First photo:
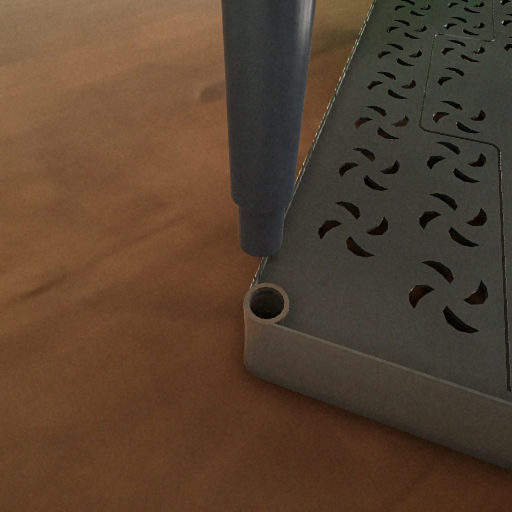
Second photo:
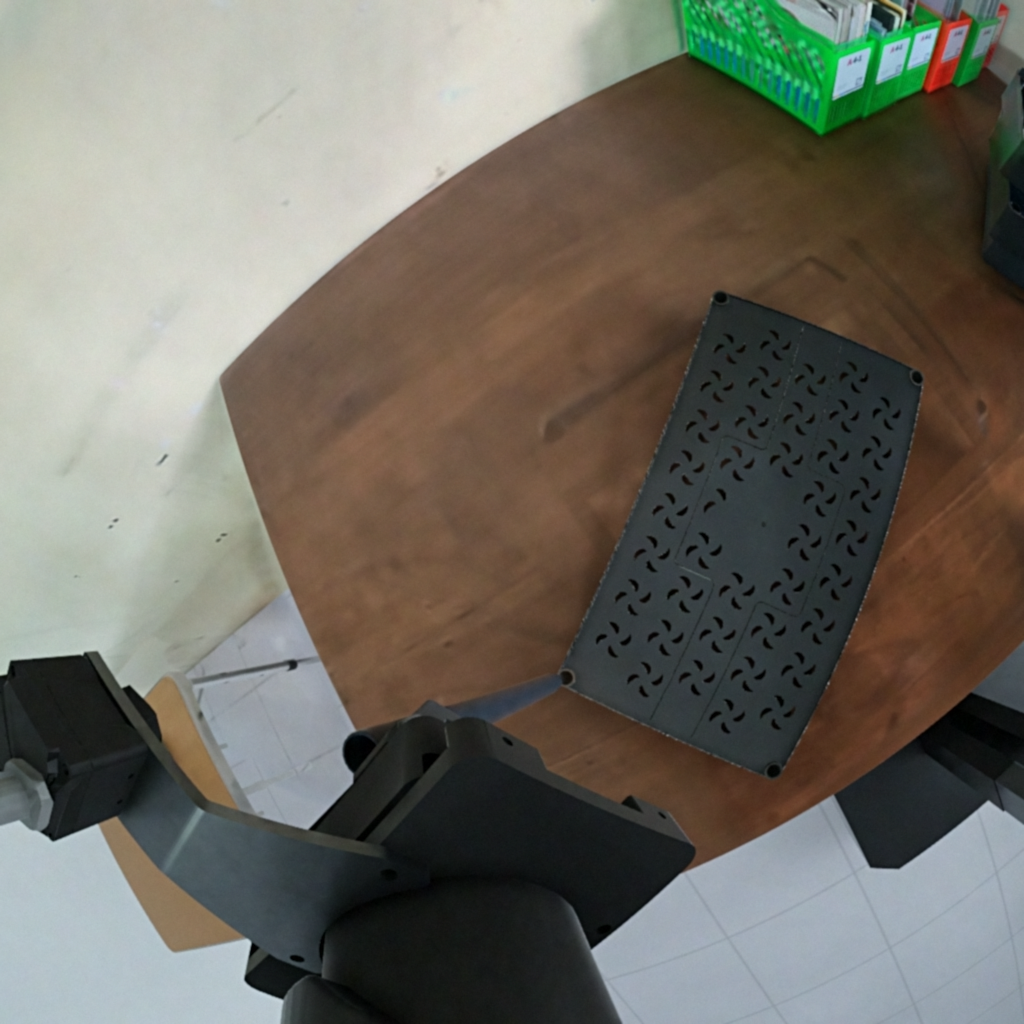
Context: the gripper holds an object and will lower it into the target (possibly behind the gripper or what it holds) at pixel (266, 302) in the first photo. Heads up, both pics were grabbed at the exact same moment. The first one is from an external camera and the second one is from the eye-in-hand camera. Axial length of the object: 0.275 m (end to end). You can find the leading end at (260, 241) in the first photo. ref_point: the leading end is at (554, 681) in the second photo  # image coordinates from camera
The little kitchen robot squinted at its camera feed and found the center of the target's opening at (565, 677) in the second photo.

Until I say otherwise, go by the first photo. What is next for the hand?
Swing the object's back end 6° to the near side, pivoting on its leading end. Shift the object 2.6 mm right and 3.1 mm to the near side. Then slide it straight in.
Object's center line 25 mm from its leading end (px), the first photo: (262, 168)
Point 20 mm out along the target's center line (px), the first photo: (267, 272)
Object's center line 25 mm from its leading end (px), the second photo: (547, 684)
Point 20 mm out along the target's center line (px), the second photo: (560, 682)
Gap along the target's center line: 32.3 mm
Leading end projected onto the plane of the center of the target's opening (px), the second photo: (563, 674)
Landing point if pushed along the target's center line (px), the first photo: (259, 294)
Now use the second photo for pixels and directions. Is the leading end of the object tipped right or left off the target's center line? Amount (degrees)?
1° left
